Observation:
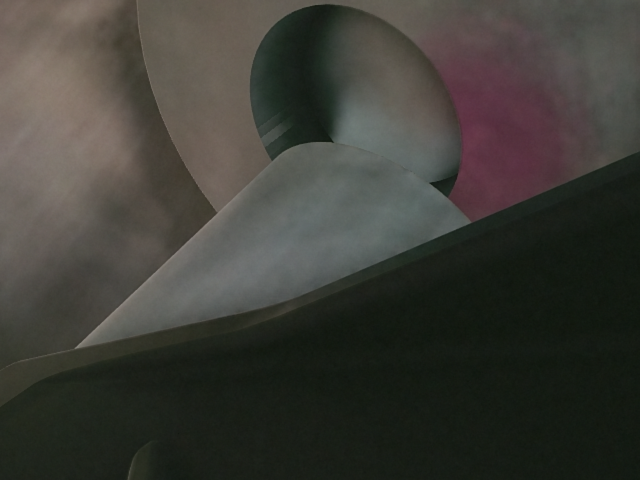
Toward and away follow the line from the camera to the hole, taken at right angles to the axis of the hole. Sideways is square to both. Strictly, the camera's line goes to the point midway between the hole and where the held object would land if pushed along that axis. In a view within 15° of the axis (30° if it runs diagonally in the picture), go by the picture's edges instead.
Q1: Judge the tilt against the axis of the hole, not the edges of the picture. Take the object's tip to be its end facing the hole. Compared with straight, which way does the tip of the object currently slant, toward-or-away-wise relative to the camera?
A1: Toward the camera

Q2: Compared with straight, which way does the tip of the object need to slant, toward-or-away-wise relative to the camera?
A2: Away from the camera

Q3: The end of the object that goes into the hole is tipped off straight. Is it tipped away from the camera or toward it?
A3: toward

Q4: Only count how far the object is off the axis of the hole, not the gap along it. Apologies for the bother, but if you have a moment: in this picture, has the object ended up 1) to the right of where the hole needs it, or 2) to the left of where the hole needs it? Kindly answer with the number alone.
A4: 1

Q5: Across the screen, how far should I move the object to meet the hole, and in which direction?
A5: 18 mm to the left
